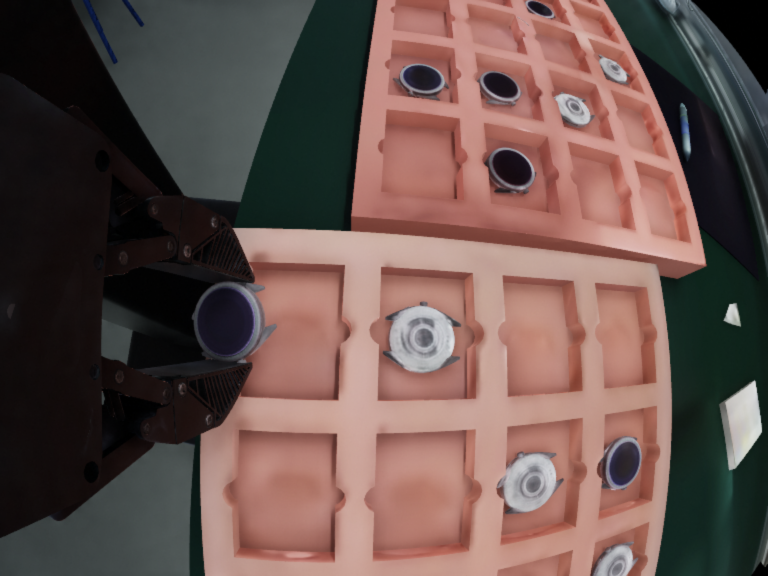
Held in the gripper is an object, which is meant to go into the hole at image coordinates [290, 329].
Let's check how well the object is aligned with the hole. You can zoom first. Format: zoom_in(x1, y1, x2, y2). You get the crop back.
zoom_in(20, 80, 420, 480)
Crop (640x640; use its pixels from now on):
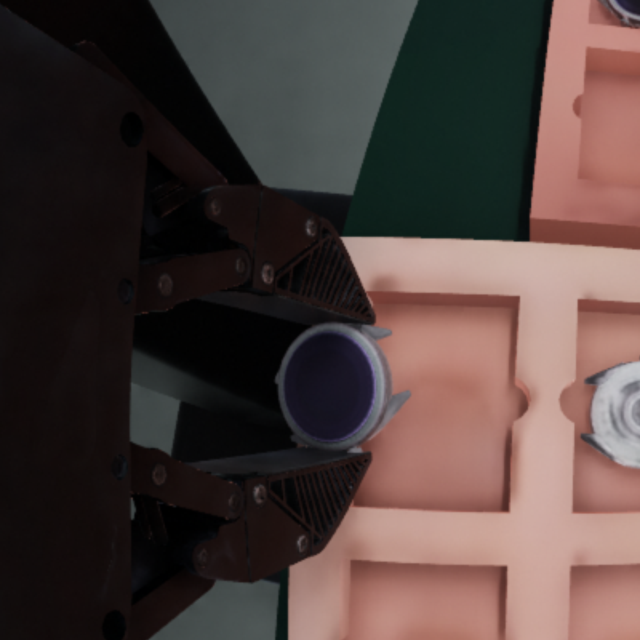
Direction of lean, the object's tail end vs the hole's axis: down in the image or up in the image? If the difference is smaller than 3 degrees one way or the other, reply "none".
down
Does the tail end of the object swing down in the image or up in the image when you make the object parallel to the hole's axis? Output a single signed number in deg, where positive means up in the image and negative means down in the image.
9
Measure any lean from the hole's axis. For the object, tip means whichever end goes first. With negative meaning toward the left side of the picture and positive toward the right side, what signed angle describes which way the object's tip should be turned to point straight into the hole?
-14°
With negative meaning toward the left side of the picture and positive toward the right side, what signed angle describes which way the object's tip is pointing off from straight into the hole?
+14°
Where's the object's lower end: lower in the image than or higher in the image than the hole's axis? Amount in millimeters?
0 mm
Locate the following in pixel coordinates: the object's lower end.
(342, 387)
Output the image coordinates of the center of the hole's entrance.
(432, 399)
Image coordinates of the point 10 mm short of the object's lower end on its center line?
(327, 386)
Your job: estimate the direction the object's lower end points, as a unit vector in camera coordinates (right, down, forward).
[0.11, 0.11, 0.99]
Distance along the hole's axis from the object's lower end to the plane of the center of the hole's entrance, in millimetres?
Can't tell exactly when looking along the axis: probably 10 to 33 mm. A side view would help.
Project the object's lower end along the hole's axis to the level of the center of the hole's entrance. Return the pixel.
(353, 395)
